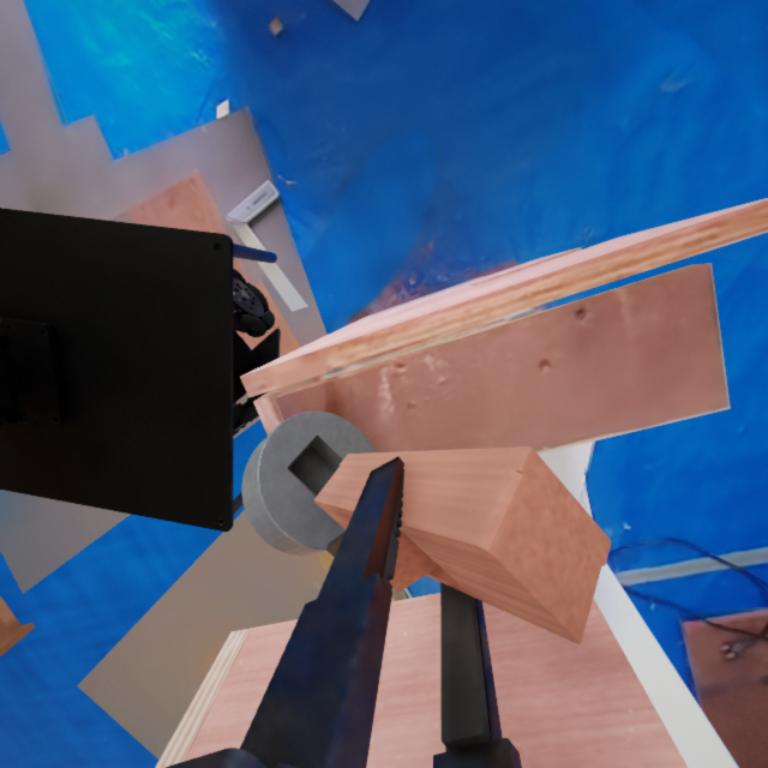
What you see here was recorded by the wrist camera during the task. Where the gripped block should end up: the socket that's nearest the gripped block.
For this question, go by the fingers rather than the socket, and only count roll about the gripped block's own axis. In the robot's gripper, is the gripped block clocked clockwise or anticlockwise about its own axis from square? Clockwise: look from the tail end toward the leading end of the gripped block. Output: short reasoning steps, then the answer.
Across its leading end, its midline runs from (341, 525) to (374, 478)
Square in the fingers, that would run from (338, 522) to (377, 481)
So it's rolled about 10° anticlockwise
Final answer: anticlockwise

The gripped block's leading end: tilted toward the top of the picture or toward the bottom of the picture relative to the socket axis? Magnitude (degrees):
13° up

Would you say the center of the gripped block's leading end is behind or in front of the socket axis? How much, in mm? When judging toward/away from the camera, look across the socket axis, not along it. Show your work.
Leading end at (358, 501), socket at (327, 474)
Gap along the axis ≈ 35.8 mm
Pushed straight in, it lands at (325, 514)
Its miss has a component of 17.7 px toward the viewer
Scale that way ≈ 1.54 px/mm
Offset = 17.7 / 1.54 = 11.5 mm
Final answer: 11.5 mm in front

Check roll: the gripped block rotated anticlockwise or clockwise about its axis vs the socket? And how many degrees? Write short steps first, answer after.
Across its leading end, its midline runs from (341, 525) to (374, 478)
Matched to the socket, that would run from (339, 524) to (375, 479)
So it's rolled about 4° anticlockwise
Final answer: 4° anticlockwise

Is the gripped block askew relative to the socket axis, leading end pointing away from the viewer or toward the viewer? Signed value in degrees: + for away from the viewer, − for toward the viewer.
12

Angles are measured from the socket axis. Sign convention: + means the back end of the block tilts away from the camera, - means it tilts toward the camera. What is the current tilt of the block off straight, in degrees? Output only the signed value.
-12

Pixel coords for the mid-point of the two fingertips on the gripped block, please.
(424, 520)

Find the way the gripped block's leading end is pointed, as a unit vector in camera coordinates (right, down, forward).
[-0.51, 0.18, 0.84]

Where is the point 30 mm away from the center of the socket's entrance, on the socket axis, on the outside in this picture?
(352, 459)

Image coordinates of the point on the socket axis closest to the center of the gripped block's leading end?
(358, 456)
